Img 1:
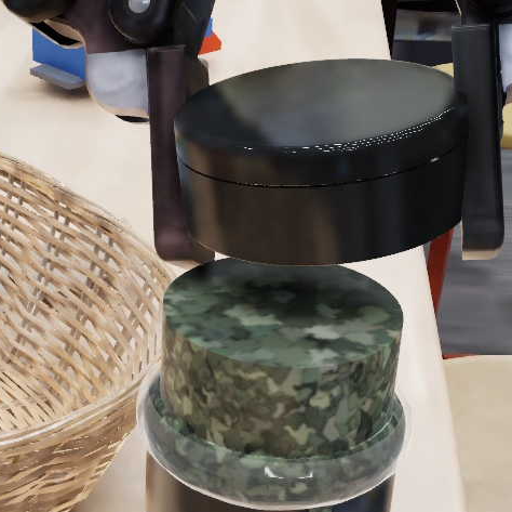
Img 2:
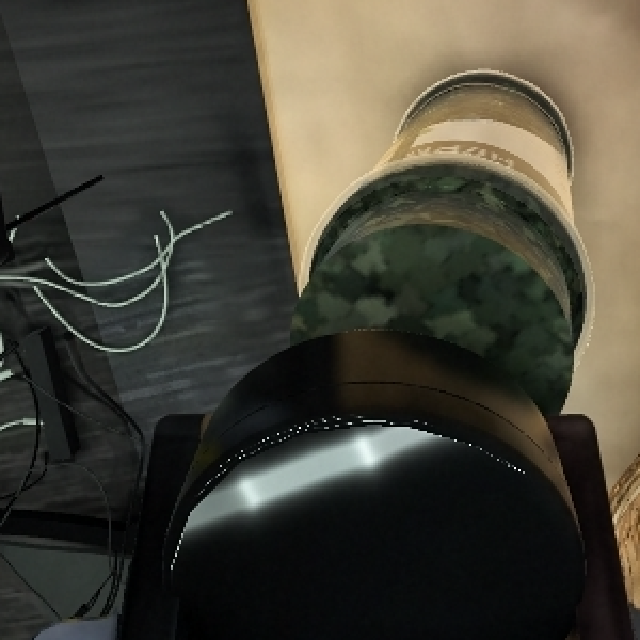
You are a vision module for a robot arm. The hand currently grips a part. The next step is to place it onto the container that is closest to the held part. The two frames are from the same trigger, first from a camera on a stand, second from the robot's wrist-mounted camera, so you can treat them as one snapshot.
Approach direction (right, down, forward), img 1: [-0.05, 0.88, 0.47]
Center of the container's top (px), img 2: [428, 360]
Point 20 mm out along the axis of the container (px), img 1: [291, 198]
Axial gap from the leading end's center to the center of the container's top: 1.4 cm
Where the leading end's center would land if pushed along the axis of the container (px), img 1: [319, 275]
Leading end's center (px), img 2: [378, 490]
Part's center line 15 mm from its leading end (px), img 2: [375, 566]
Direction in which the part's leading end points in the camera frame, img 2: [-0.01, -0.45, 0.90]
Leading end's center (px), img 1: [326, 206]
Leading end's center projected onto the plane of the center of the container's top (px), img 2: [394, 436]
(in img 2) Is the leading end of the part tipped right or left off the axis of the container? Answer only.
Left
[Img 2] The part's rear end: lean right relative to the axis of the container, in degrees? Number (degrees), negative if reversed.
8.8
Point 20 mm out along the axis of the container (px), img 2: [407, 436]
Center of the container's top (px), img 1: [282, 306]
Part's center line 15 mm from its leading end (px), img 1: [320, 125]
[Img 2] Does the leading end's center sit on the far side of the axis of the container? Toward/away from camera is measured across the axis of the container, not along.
Yes
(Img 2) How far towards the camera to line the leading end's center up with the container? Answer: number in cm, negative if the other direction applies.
1.4
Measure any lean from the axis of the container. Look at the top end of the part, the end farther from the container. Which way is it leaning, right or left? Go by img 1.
Left
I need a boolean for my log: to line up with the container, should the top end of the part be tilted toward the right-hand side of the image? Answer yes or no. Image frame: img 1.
yes
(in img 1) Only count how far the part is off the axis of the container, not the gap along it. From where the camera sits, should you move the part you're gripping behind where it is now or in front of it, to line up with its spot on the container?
In front
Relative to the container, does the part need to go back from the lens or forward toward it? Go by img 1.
Forward toward the lens, 13 mm.
